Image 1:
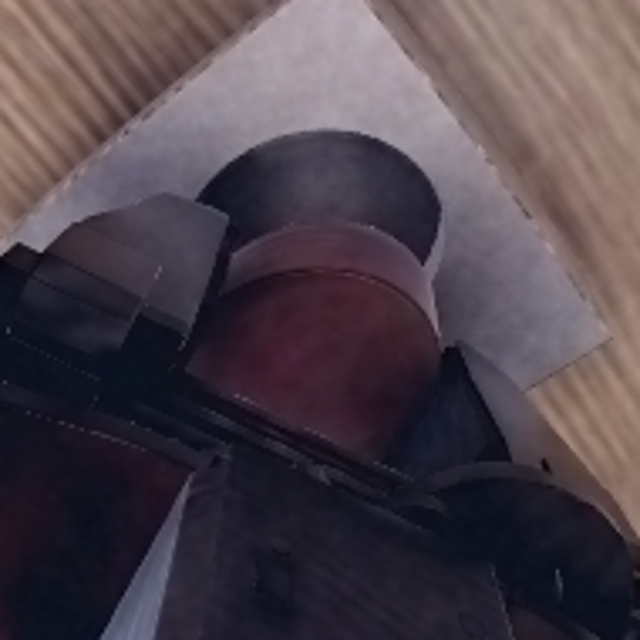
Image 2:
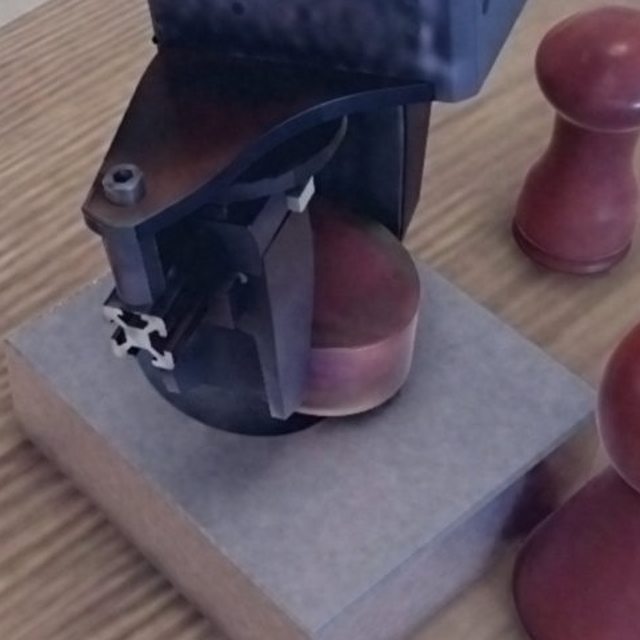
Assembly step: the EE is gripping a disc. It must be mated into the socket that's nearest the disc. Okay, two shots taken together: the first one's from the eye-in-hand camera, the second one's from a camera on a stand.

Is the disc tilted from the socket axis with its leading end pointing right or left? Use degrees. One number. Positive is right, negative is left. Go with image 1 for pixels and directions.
-1
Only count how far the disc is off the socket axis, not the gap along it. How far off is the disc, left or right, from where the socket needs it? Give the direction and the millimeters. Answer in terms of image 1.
2.5 mm right
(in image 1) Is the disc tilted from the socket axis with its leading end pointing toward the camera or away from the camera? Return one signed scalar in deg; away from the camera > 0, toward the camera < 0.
0
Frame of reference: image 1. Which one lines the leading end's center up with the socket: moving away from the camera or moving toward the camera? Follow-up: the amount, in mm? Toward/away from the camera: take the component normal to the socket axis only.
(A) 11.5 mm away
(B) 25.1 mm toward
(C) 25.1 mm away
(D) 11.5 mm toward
D
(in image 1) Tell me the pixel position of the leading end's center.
(308, 328)
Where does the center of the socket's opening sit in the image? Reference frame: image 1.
(307, 253)
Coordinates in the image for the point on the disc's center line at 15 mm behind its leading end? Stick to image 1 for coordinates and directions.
(301, 378)
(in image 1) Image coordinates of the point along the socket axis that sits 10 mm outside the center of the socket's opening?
(301, 281)
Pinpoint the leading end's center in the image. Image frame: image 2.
(305, 335)
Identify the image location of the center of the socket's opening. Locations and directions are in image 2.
(240, 346)
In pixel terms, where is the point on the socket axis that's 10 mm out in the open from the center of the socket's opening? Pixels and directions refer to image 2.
(241, 310)
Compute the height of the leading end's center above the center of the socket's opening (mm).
1.7 mm
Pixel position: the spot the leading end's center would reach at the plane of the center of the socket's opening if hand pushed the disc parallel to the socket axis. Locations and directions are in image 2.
(304, 341)
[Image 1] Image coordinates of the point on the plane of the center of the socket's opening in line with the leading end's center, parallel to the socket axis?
(309, 323)
